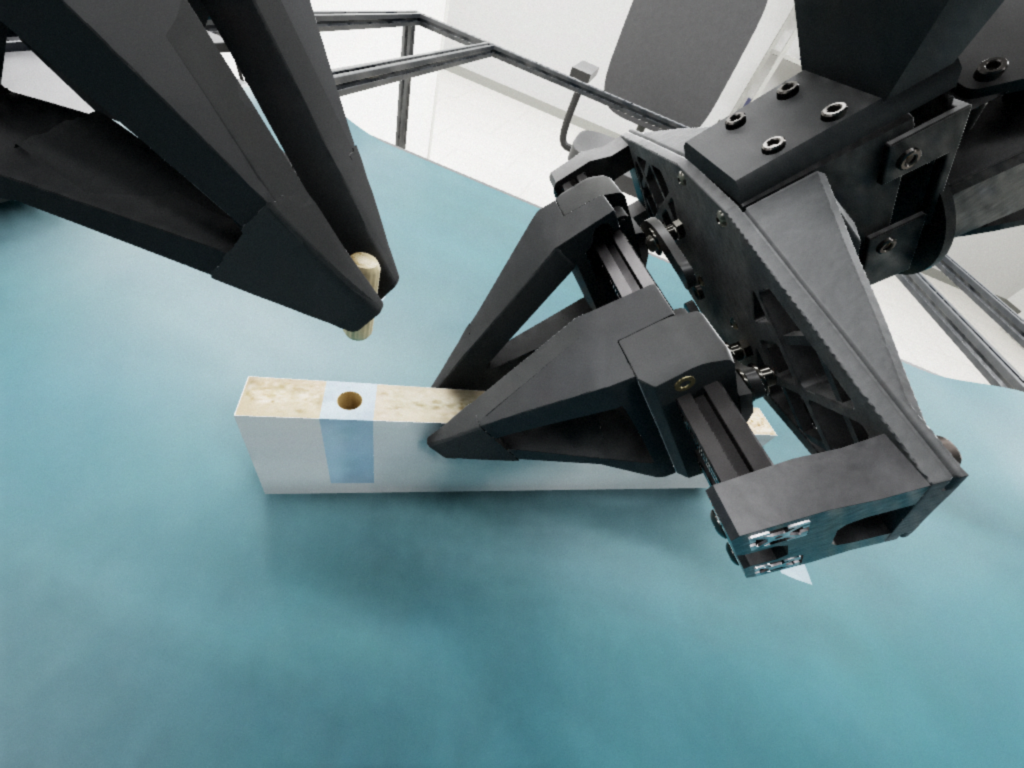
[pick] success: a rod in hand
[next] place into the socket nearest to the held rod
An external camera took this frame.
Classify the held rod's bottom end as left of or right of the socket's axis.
Right

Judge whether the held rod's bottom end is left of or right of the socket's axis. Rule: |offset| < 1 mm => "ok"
Right

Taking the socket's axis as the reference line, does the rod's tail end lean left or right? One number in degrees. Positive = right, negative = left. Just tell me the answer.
3

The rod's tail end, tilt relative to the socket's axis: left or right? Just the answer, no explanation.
Right

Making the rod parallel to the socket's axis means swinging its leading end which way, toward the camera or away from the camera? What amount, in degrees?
Toward, 2 degrees

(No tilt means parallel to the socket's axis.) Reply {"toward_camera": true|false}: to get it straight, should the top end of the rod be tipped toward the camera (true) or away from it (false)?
{"toward_camera": false}

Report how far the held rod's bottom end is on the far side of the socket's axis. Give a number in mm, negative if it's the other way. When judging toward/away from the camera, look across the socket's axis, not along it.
-0.6
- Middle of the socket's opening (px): (349, 400)
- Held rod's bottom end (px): (357, 332)
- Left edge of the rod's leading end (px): (342, 331)
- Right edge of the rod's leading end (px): (371, 333)
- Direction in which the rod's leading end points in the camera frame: [-0.34, 0.62, 0.71]
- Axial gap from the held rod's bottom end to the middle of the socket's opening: 32.4 mm
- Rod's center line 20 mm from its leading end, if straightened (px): (357, 274)
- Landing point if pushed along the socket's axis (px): (357, 401)
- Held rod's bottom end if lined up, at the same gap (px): (348, 330)
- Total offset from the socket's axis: 2.4 mm
